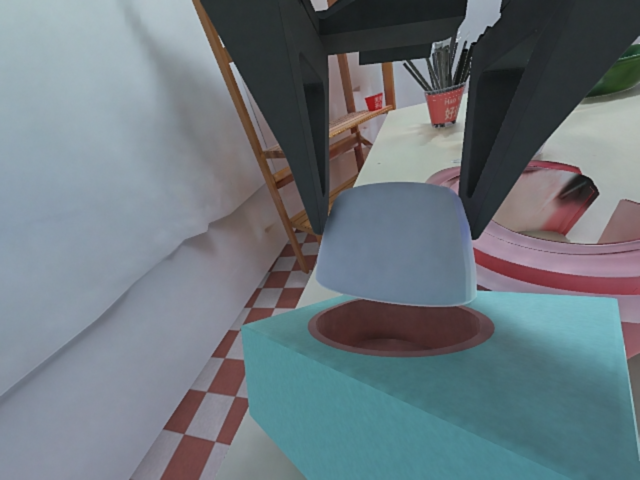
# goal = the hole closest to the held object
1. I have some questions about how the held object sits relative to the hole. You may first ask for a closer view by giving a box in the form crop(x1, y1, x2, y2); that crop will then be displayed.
crop(250, 130, 570, 450)
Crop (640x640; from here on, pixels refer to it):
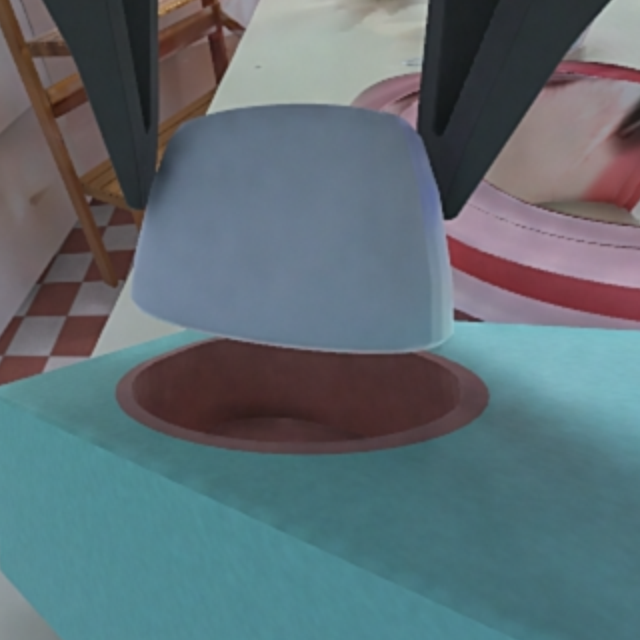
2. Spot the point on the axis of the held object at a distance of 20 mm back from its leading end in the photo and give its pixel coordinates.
(279, 219)
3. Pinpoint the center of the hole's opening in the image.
(278, 370)
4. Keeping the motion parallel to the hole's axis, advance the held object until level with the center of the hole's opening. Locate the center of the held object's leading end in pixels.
(281, 370)
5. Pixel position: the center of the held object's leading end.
(274, 311)
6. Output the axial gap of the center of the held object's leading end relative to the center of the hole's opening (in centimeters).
1.27
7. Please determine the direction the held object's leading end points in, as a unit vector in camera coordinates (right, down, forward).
[-0.06, 1.00, -0.01]
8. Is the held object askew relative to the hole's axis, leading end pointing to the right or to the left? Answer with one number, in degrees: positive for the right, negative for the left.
-10
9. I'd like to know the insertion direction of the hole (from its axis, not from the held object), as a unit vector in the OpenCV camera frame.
[0.11, 0.99, -0.04]
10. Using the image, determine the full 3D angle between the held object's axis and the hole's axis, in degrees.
10
